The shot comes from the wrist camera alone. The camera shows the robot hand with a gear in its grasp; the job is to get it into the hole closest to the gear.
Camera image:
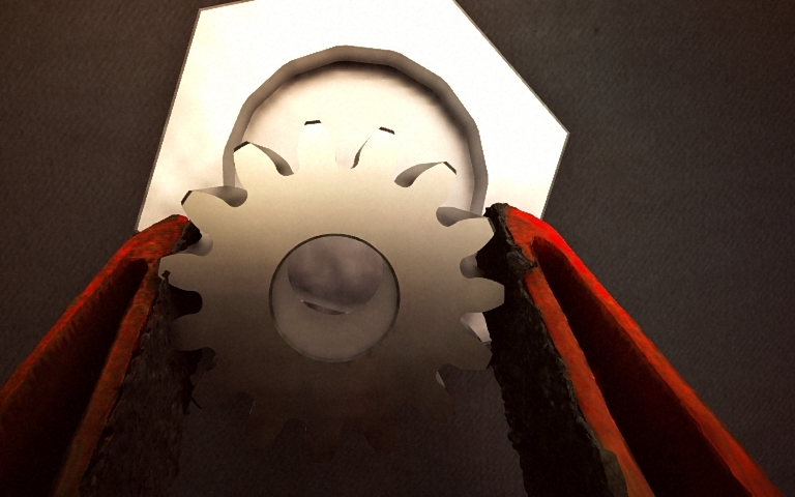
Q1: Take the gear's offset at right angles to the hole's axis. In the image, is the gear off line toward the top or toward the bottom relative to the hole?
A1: Toward the bottom

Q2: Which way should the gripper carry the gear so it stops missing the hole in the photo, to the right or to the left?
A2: It should carry it to the right.

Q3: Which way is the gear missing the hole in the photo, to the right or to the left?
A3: It's missing it to the left.

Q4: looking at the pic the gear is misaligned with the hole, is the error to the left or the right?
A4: to the left

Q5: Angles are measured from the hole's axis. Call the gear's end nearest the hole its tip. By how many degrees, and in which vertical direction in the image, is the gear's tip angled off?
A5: 3.0° up

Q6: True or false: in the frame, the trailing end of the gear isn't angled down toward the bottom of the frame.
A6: False

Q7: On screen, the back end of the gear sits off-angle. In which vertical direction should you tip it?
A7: Up
